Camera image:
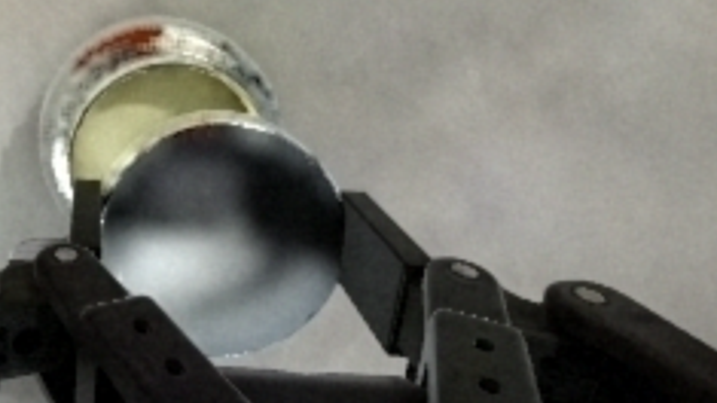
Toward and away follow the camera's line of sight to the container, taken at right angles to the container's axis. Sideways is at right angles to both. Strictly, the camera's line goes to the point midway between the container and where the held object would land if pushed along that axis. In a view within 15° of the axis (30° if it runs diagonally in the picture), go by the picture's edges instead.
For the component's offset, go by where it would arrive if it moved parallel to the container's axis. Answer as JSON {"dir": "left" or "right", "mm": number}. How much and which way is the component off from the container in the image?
{"dir": "right", "mm": 3}
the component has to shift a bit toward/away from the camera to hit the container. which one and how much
toward, 16 mm
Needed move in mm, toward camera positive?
16 mm
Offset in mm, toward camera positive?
-16 mm
